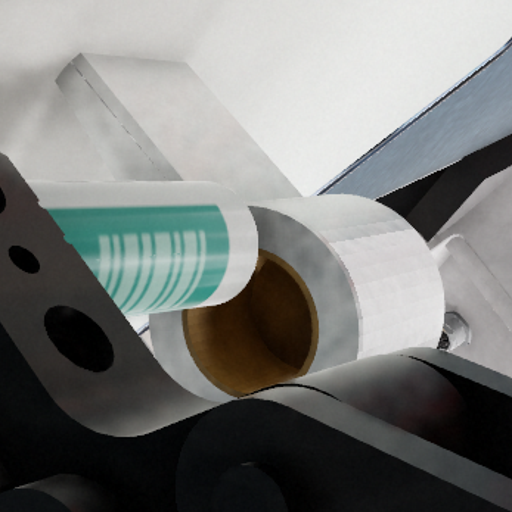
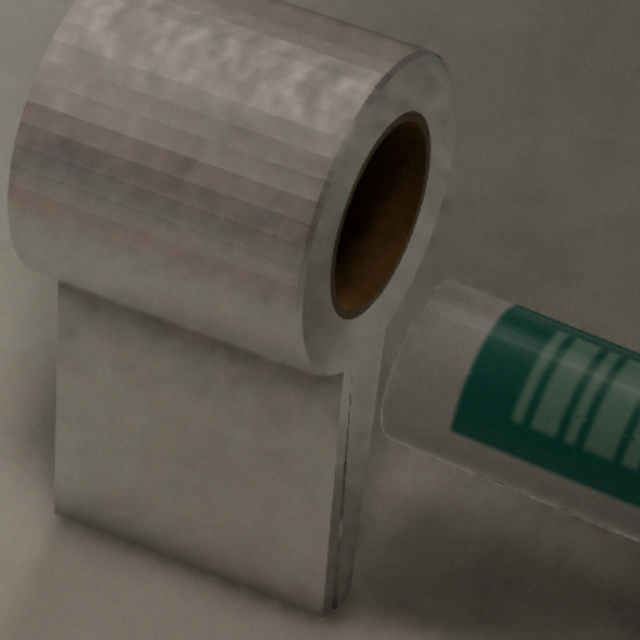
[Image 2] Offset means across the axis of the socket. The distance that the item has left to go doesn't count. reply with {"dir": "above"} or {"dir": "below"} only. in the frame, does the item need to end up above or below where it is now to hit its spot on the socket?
{"dir": "above"}
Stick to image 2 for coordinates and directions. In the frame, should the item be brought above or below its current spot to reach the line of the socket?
Above
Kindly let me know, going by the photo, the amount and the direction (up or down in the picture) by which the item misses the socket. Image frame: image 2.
Down, 12 mm
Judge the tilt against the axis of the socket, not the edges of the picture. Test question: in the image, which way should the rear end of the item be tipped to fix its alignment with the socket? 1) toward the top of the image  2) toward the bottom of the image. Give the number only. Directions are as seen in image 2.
1
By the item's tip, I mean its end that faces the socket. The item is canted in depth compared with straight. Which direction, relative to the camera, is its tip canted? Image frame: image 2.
Toward the camera
